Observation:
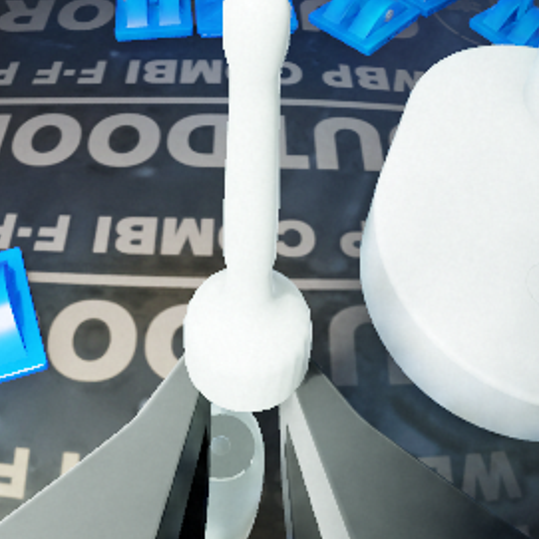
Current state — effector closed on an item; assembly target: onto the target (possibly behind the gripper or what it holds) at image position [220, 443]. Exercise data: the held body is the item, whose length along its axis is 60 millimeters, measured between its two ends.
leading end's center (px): x=247, y=355
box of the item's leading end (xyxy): [185, 302, 309, 413]
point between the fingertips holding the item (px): x=245, y=368
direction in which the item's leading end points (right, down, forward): [-0.01, 0.65, 0.76]
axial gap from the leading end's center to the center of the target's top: 0.0351 m
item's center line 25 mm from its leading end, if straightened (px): x=253, y=265
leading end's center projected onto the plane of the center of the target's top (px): x=242, y=428
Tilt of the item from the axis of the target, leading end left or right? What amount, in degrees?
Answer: 1° right
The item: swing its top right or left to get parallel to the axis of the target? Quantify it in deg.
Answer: 1° right
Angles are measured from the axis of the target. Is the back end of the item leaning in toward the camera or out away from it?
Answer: away
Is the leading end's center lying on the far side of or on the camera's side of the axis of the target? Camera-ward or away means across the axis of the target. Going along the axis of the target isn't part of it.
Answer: far side
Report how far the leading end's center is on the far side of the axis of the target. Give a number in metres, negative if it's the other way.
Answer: +0.0033
